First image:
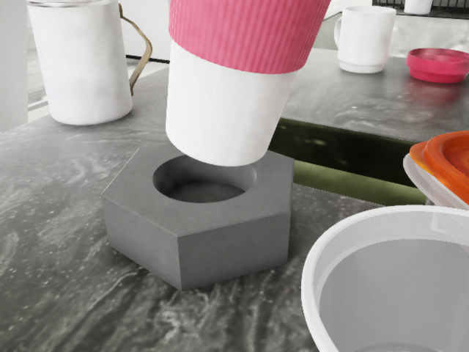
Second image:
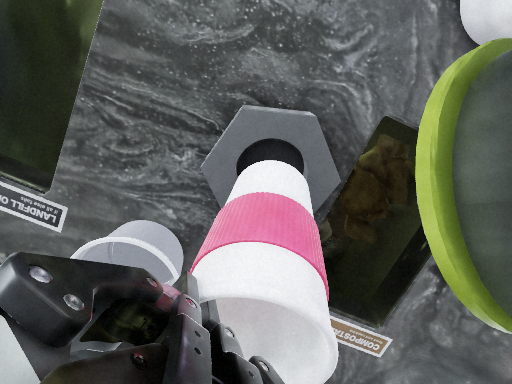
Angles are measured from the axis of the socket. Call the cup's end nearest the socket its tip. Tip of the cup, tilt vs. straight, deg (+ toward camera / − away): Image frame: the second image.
11.9°

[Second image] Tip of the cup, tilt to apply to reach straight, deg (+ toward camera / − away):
-11.9°

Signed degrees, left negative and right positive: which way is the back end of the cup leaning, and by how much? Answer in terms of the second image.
-8.5°

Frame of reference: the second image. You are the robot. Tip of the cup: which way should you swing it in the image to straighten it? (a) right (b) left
b

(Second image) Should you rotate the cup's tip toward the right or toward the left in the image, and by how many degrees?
Toward the left, 8.5°

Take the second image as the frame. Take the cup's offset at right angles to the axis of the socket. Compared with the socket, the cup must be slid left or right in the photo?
Right

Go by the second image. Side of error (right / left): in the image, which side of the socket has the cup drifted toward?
Left

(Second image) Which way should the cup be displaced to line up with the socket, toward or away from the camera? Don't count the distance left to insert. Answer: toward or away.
toward
